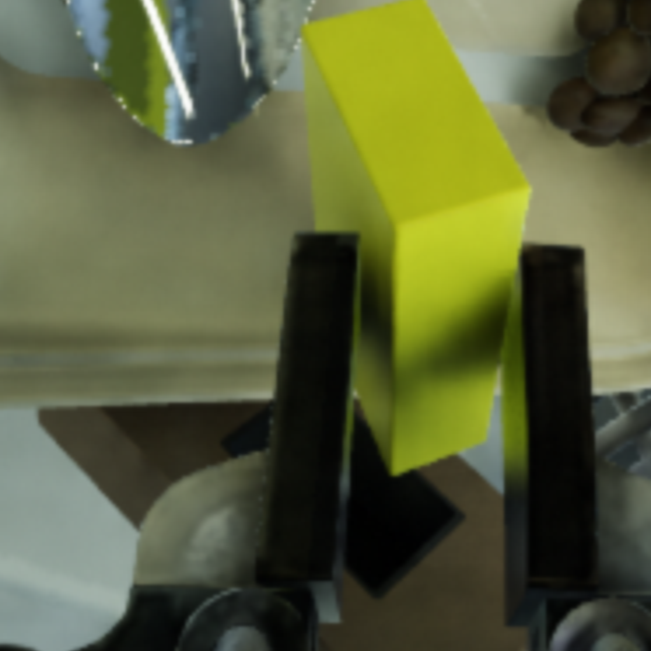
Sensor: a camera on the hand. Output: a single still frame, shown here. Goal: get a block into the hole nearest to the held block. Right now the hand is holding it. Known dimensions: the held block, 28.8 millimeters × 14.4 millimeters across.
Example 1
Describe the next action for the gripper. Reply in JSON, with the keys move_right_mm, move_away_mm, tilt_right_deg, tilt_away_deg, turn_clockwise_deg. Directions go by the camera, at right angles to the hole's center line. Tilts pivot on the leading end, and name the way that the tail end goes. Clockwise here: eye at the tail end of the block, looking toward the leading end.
{"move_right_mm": -4.6, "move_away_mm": -2.6, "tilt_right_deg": 6, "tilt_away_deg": 7, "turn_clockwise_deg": -24}
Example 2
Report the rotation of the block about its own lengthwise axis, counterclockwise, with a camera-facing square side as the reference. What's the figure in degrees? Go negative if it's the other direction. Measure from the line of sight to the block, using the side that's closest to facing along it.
23
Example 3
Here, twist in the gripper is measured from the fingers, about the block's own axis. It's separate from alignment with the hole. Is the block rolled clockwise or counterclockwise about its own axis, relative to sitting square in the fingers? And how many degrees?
23° counterclockwise
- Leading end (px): x=401, y=373
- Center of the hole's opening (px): x=342, y=479
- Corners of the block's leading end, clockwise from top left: x=320, y=307, x=410, y=278, x=487, y=442, x=390, y=479
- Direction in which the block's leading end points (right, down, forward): [-0.07, 0.58, 0.81]
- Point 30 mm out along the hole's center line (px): x=366, y=376
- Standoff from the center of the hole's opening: 29.1 mm
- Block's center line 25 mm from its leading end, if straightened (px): x=430, y=264
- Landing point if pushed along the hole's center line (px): x=374, y=472
